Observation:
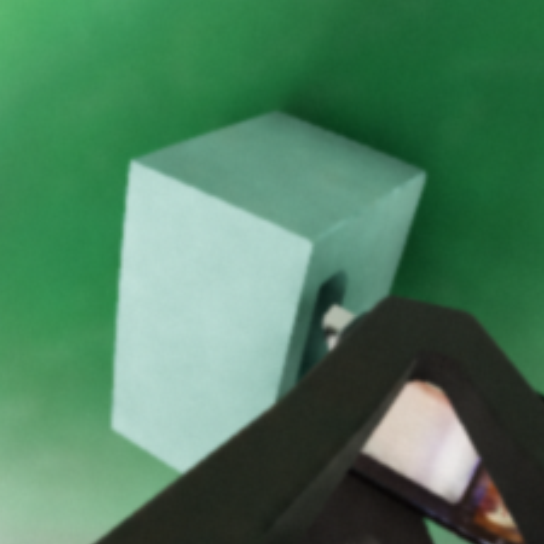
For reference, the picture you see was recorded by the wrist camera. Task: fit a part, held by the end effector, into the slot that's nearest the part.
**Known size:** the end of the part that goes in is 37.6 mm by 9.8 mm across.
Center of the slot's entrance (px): [312, 365]
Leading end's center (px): [318, 368]
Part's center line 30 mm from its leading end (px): [472, 453]
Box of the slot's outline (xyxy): [279, 269, 347, 456]
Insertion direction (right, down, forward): [-0.86, -0.46, 0.22]
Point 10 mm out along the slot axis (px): [361, 390]
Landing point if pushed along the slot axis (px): [305, 361]
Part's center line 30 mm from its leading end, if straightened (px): [474, 450]
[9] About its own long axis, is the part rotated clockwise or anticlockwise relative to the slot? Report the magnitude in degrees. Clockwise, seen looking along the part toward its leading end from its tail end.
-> Anticlockwise, 15°
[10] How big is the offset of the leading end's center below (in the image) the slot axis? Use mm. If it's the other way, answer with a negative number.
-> 0.0
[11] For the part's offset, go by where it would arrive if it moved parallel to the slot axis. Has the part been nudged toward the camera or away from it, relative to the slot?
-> Toward it
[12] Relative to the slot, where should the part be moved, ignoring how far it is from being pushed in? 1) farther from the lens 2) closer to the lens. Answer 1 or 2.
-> 1
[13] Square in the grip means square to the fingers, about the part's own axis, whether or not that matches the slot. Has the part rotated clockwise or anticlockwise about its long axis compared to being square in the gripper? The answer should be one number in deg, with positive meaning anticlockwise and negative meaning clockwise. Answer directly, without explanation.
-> 9
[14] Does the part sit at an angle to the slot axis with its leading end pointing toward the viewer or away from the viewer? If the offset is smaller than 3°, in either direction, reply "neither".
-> neither
